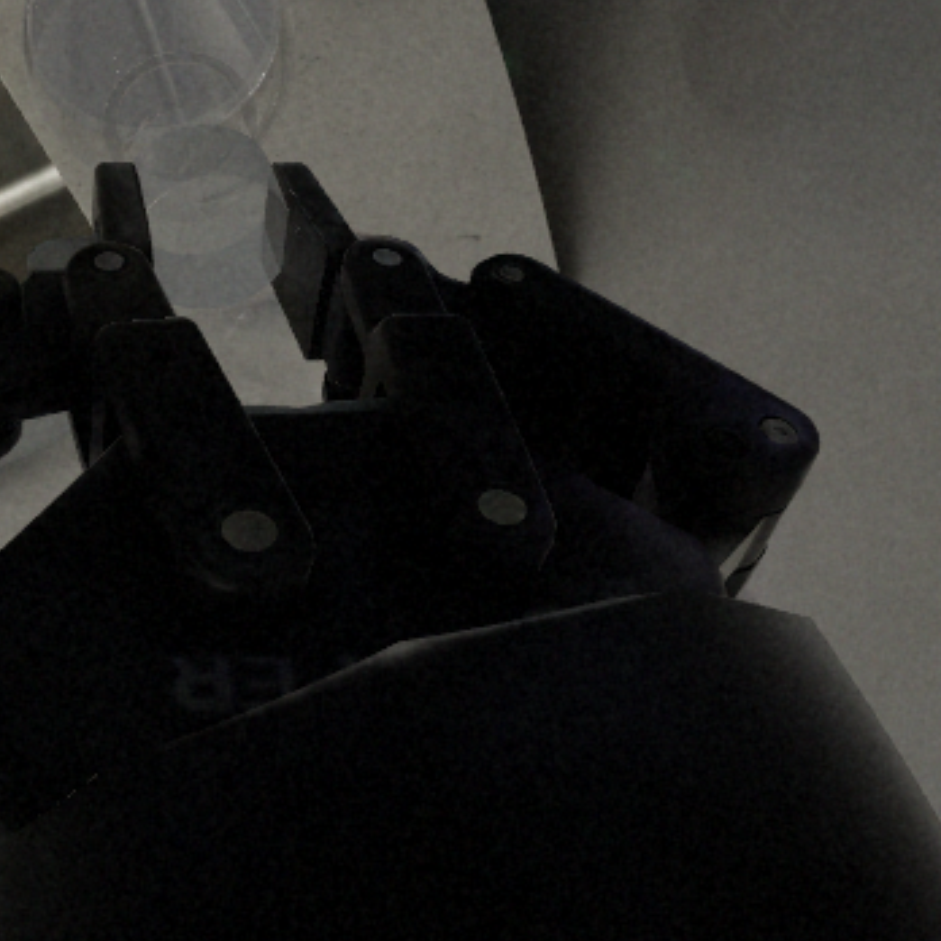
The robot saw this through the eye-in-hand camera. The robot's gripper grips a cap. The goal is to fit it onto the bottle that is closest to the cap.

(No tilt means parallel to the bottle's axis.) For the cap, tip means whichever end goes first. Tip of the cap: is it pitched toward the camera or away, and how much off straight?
Toward, 4°
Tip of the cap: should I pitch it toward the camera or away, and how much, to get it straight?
Away, 4°
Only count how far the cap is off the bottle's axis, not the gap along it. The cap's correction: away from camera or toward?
Toward the camera.
